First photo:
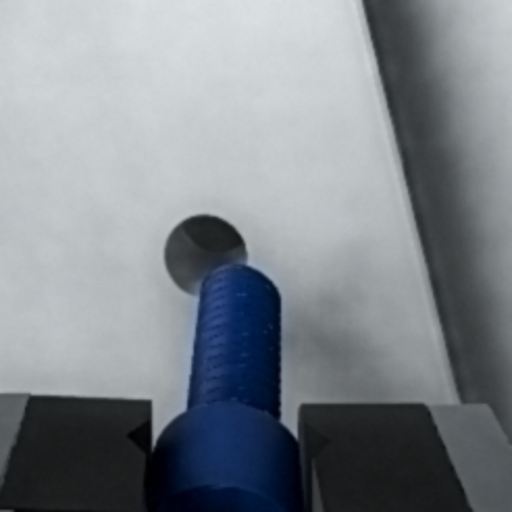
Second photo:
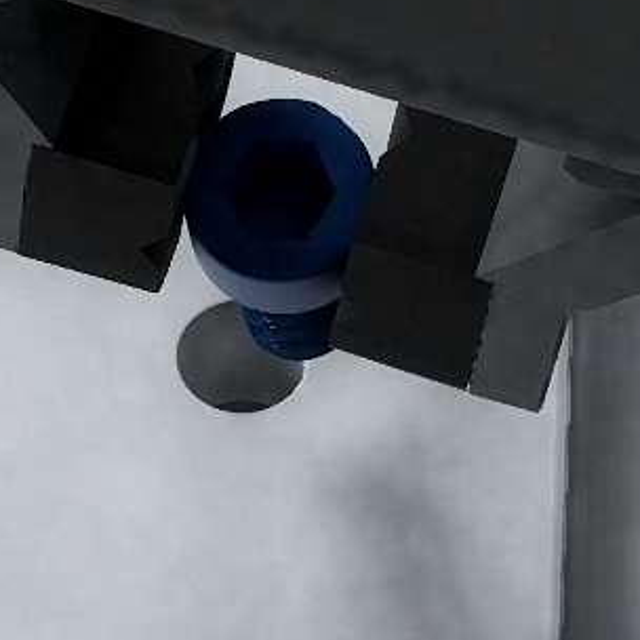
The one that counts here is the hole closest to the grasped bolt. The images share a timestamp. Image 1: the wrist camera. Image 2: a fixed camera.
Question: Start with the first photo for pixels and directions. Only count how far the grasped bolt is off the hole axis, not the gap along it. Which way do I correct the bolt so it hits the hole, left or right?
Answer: left
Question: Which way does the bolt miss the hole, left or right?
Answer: right
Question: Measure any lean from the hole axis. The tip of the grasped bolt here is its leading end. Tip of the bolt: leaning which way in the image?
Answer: Left
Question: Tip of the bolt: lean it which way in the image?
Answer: Right
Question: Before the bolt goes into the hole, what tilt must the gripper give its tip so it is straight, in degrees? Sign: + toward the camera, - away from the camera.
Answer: -15°
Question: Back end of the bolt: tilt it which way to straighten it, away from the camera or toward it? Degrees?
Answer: Toward the camera, 15°
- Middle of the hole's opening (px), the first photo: (206, 257)
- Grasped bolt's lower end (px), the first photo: (240, 296)
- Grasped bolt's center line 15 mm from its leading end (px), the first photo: (233, 413)
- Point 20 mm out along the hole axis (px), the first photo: (185, 339)
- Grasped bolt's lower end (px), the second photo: (300, 305)
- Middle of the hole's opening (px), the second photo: (242, 355)
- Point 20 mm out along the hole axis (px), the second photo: (242, 204)
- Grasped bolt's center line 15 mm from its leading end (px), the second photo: (289, 245)
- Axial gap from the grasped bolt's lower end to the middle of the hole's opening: 9 mm
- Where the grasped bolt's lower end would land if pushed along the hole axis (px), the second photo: (299, 373)
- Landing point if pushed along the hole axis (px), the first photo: (245, 262)
